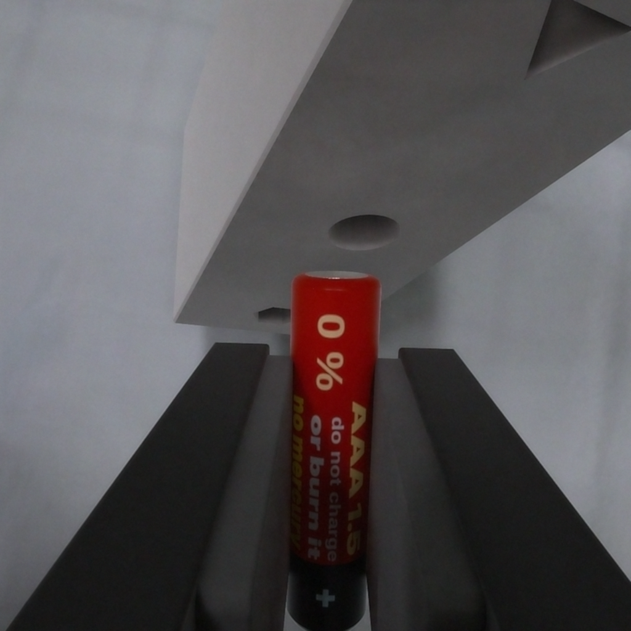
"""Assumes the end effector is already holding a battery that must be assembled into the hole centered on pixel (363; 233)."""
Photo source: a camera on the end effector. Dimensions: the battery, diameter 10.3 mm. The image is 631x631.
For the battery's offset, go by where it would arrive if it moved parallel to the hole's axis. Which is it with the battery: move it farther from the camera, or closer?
Move it farther from the camera, 15 mm.
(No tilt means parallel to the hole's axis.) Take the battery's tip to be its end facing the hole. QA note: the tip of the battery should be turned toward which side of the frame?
Left
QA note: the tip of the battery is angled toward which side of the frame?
Right
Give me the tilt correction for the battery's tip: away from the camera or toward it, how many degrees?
Away from the camera, 30°
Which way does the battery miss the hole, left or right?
left
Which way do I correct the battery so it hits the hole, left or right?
right
